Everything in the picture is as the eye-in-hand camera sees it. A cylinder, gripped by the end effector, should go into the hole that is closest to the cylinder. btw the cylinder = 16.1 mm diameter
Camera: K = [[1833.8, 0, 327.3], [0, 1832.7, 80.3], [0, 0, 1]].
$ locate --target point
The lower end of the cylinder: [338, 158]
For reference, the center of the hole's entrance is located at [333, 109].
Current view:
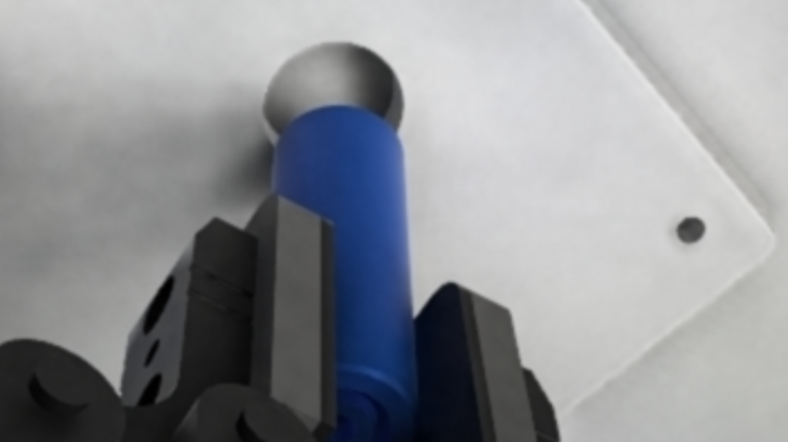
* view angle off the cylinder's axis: 33 degrees
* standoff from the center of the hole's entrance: 0.2 cm
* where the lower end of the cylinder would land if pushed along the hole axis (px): [336, 151]
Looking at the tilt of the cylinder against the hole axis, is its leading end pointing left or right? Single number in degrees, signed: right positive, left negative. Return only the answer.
+10
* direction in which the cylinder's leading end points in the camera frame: [0.01, -0.51, 0.86]
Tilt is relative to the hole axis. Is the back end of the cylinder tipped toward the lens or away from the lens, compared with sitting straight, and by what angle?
Away from the lens, 7°
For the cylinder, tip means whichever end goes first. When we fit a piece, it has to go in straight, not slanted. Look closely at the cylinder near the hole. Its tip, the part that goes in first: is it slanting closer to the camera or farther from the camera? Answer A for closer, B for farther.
A
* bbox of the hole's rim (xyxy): [263, 43, 402, 173]
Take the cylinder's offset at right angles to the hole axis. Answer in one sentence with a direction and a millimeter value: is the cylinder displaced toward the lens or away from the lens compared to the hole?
It is displaced 6 mm away from the lens.
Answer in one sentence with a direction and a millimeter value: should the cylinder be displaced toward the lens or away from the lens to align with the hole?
It should be displaced 6 mm toward the lens.
